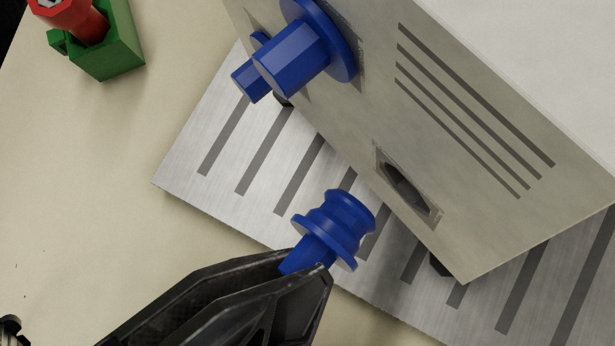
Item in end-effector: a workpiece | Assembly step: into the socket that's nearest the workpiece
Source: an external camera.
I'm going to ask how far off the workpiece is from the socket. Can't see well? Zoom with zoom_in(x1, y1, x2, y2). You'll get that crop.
zoom_in(230, 100, 470, 340)
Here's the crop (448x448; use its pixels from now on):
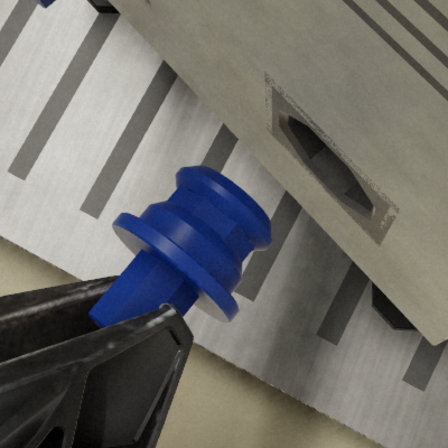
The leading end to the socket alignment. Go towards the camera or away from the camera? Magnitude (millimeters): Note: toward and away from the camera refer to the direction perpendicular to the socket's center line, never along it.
0.8 mm towards
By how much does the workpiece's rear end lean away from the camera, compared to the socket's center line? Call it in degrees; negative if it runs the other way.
-6
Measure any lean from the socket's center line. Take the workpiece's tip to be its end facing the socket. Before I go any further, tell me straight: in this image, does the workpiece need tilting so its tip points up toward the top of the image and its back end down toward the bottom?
No
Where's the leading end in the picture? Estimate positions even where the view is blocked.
(233, 196)
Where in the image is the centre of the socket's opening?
(326, 164)
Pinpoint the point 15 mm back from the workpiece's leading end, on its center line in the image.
(171, 271)
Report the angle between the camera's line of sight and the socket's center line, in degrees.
78
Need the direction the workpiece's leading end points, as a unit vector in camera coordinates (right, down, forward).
[0.64, -0.74, 0.22]
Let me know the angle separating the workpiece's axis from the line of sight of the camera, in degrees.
77
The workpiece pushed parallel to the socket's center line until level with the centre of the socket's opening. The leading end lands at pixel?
(300, 138)
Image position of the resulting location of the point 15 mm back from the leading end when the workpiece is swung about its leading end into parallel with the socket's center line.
(159, 260)
